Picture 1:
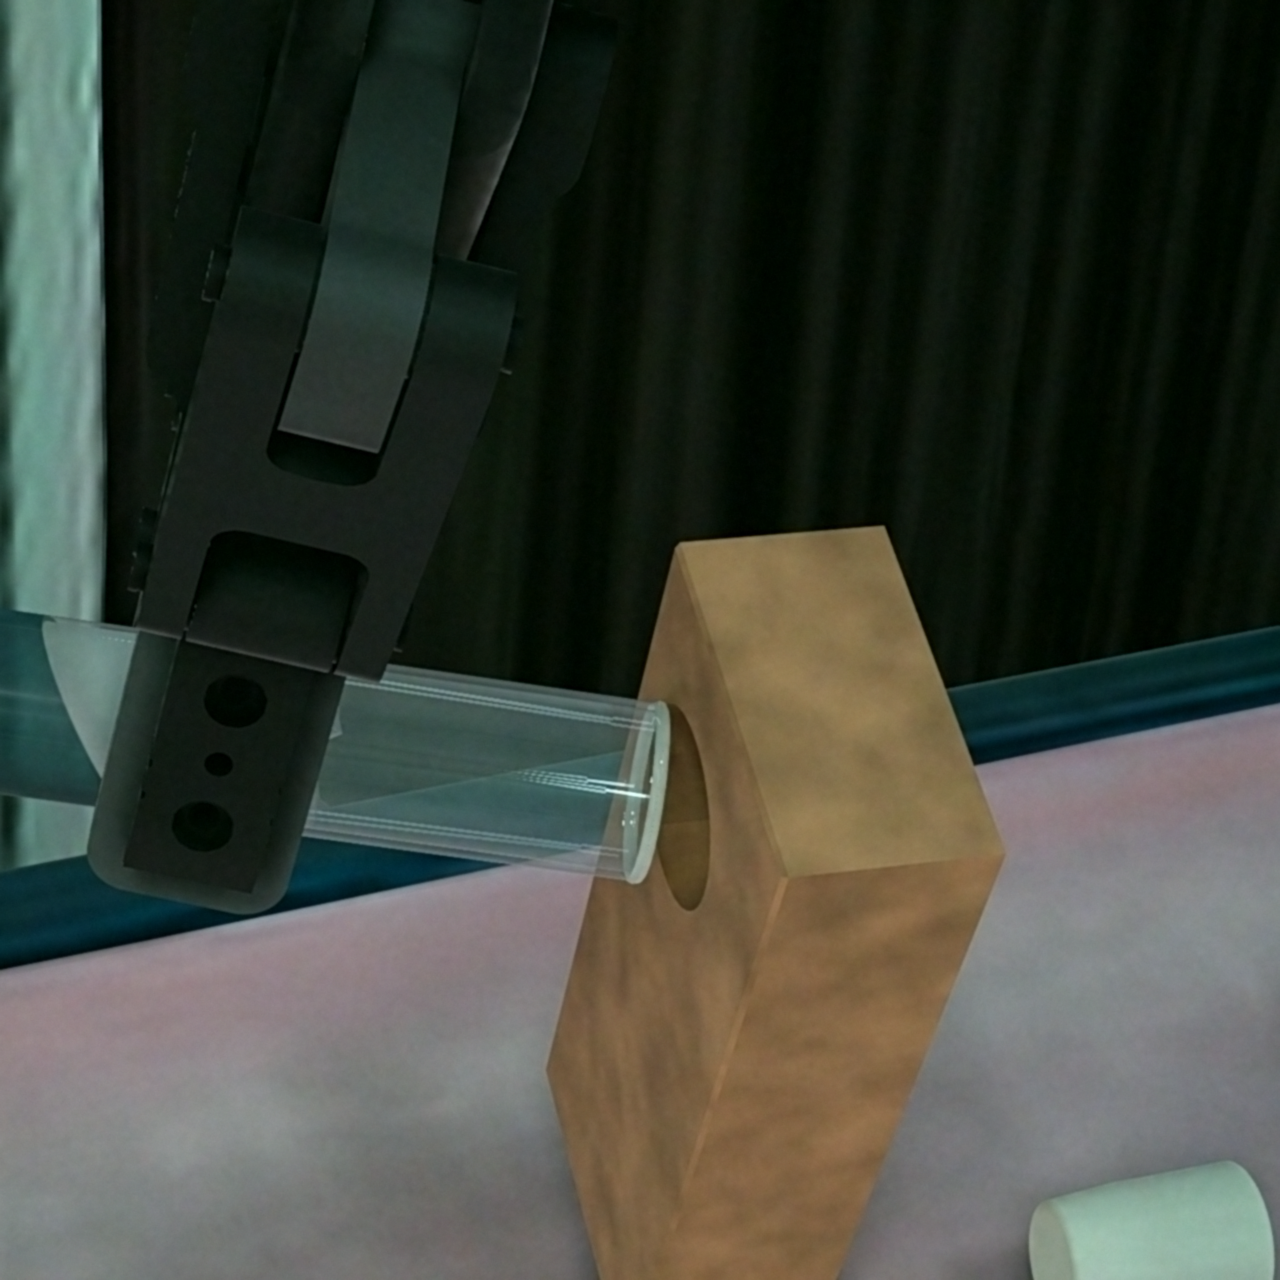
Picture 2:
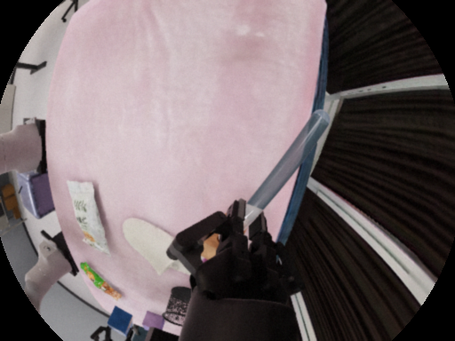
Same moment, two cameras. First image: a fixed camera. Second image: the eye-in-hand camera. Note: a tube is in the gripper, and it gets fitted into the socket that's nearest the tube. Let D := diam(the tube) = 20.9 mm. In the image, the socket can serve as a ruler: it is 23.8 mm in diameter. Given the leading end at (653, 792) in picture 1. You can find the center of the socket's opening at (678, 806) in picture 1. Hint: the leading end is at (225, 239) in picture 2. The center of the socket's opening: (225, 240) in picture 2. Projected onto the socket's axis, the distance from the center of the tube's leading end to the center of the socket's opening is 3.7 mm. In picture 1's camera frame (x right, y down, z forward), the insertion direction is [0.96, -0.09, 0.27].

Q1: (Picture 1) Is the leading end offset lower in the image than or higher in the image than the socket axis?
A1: higher
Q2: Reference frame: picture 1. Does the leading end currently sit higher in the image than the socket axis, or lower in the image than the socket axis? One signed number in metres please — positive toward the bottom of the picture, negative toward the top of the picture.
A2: -0.002
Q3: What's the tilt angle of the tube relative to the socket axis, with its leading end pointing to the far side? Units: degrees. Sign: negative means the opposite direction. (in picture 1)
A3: -8
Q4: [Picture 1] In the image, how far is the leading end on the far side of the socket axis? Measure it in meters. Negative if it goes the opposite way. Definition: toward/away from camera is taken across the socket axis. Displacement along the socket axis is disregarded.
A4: -0.003
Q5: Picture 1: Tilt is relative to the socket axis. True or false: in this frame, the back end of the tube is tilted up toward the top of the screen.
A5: True
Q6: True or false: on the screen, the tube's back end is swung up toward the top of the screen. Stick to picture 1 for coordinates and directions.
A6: True
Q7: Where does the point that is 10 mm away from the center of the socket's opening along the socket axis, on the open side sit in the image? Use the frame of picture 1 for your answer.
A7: (594, 815)
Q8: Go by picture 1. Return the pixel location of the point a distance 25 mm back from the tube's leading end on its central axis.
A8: (433, 762)
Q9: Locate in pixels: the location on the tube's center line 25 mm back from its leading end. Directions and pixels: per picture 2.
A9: (235, 228)
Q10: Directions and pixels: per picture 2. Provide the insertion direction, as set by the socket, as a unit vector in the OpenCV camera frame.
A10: [-0.32, 0.92, 0.24]
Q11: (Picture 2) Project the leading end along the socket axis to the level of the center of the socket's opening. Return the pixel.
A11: (224, 241)
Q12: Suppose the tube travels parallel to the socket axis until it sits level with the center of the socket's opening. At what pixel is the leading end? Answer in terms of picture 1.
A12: (684, 789)
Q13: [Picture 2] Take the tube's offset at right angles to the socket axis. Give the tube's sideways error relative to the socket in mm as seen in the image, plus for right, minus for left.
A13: -1 mm
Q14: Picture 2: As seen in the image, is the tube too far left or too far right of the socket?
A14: Too far left
